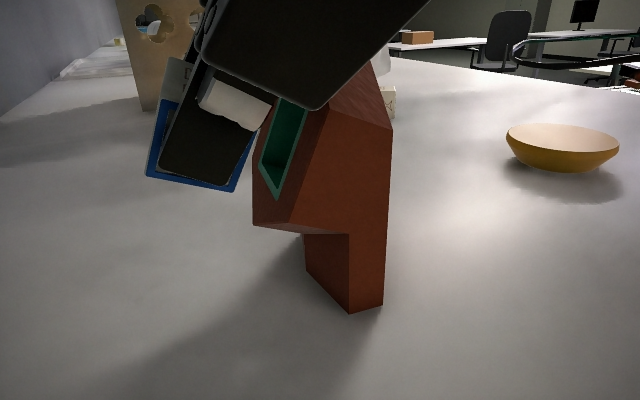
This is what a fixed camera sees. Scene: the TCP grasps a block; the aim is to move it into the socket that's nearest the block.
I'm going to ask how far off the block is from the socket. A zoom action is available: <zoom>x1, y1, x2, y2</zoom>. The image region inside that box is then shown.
<zoom>100, 10, 360, 270</zoom>
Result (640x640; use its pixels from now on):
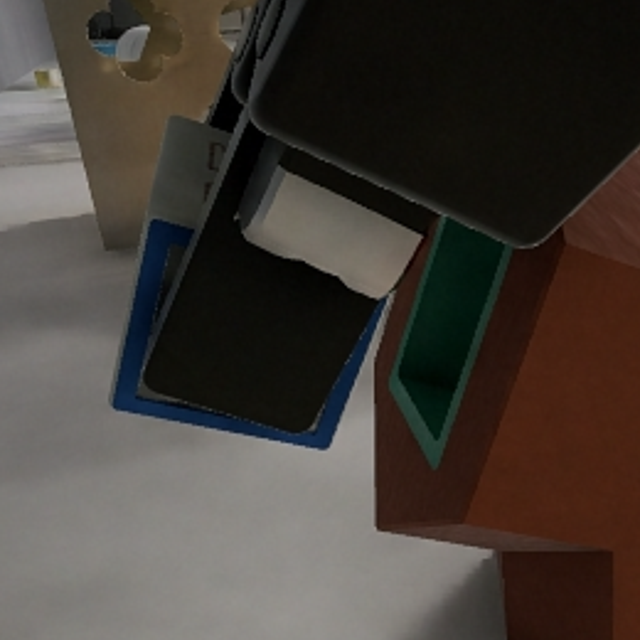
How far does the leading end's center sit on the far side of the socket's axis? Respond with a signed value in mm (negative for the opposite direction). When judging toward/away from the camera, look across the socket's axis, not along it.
-1.0
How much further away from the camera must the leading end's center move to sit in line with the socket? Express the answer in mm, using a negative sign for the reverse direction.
1.0
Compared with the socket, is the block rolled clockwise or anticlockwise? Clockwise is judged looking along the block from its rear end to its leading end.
clockwise
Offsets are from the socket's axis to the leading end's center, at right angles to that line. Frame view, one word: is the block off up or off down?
down
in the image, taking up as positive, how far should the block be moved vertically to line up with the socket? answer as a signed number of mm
+3.4 mm
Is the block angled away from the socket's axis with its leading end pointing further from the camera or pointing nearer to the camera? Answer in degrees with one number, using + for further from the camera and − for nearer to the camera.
0
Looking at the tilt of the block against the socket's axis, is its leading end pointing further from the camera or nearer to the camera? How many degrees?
0°
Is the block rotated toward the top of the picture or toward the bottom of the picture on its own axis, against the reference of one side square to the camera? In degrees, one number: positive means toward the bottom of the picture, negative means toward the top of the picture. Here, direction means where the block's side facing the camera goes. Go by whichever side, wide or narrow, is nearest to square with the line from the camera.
31
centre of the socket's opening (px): [444, 316]
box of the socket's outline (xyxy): [396, 202, 506, 444]
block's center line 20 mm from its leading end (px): [216, 278]
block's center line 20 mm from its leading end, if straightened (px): [216, 276]
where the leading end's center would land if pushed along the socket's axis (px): [441, 337]
